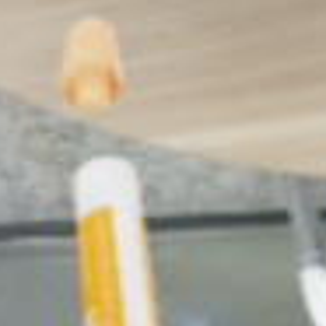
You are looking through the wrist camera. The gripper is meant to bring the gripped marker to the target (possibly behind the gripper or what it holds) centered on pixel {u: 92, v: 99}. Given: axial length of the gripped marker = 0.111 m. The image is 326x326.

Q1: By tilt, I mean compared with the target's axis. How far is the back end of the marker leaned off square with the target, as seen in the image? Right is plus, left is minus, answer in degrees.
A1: 4°
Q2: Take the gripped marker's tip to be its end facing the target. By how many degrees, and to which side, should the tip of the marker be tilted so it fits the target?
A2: 4° to the right
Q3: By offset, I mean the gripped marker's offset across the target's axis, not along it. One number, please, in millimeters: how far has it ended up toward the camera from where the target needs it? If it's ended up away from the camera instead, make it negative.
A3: +2 mm
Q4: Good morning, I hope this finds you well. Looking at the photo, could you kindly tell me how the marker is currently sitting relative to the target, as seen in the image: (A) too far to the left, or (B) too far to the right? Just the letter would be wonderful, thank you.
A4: B
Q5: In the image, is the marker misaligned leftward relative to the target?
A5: No
